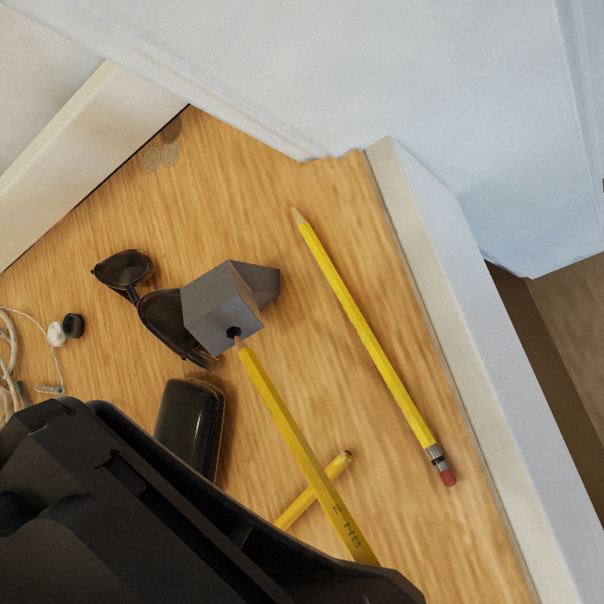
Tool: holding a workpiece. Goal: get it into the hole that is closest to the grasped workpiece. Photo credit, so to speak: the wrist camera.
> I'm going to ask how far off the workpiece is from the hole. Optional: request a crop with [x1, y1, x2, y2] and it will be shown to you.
[180, 280, 280, 380]
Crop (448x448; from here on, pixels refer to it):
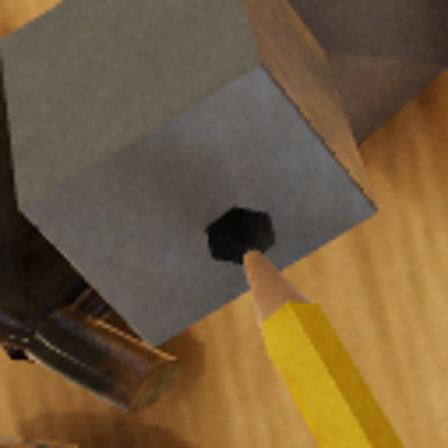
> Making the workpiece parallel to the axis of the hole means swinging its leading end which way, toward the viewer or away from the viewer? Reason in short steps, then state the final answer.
Leading end at [246, 247]
20 mm back along its center line: [310, 359]
If it were straight, that would be at [274, 360]
The difference has a component of 10.5 px away from the viewer
At about 7.15 px/mm, that's 10.5 / 7.15 = 1.5 mm
Its rear end leans asin(1.5 / 20) = 4° that way, so its leading end points toward the viewer
Final answer: Away
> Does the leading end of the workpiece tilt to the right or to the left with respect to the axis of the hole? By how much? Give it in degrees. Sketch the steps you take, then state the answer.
Leading end at [246, 247]
20 mm back along its center line: [310, 359]
If it were straight, that would be at [274, 360]
The difference has a component of 35.5 px to the right
At about 9.56 px/mm, that's 35.5 / 9.56 = 3.7 mm
Its rear end leans asin(3.7 / 20) = 11° that way, so its leading end points to the left
Final answer: 11° left
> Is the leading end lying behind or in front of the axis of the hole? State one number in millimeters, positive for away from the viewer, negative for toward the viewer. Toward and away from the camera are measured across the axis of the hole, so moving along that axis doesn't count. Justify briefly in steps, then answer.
Leading end at [246, 247], hole at [240, 236]
Gap along the axis ≈ 2.2 mm
Pushed straight in, it lands at [243, 235]
Its miss has a component of 0.3 px away from the viewer
Scale that way ≈ 6.97 px/mm
Offset = 0.3 / 6.97 = 0.0 mm
Final answer: 0.0
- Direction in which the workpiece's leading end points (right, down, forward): [-0.44, -0.54, 0.71]
